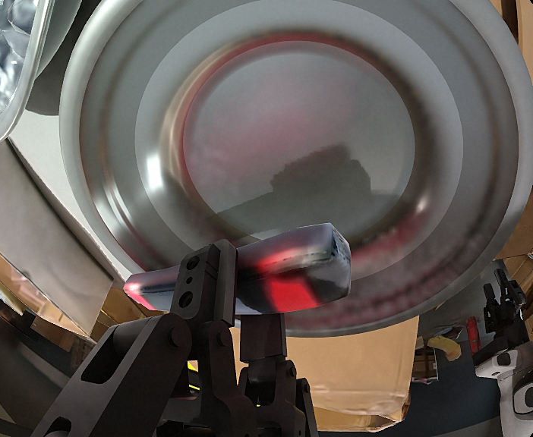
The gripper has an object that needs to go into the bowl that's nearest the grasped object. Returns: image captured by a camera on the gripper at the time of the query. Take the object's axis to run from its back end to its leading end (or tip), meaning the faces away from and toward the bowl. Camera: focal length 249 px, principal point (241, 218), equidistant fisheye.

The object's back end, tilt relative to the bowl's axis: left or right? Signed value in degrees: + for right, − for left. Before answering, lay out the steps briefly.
Leading end at (222, 274)
10 mm back along its center line: (217, 289)
If it were straight, that would be at (217, 289)
The difference has a component of 0.4 px left
At about 1.93 px/mm, that's 0.4 / 1.93 = 0.2 mm
Its back end leans asin(0.2 / 10) = 1° that way, so its leading end points right
Answer: -1

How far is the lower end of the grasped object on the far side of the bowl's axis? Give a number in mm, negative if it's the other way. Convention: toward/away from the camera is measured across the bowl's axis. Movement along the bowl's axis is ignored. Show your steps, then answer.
Leading end at (222, 274), bowl at (295, 242)
Gap along the axis ≈ 7.5 mm
Pushed straight in, it lands at (225, 263)
Its miss has a component of 33.7 px to the far side
Scale that way ≈ 1.21 px/mm
Offset = 33.7 / 1.21 = 27.9 mm
Answer: 27.9

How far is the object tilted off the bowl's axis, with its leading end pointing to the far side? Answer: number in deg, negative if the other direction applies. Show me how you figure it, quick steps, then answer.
If it were straight, the object would be seen about 59° from end-on
It's seen about 59° from end-on
Its back end leans 59 - 59 = 0°
Answer: 0

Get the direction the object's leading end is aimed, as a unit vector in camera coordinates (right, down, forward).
[0.22, -0.68, 0.70]

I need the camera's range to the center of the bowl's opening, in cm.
11.7 cm

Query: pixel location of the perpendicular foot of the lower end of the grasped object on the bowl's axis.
(294, 254)

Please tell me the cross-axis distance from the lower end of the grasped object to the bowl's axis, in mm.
43.0 mm
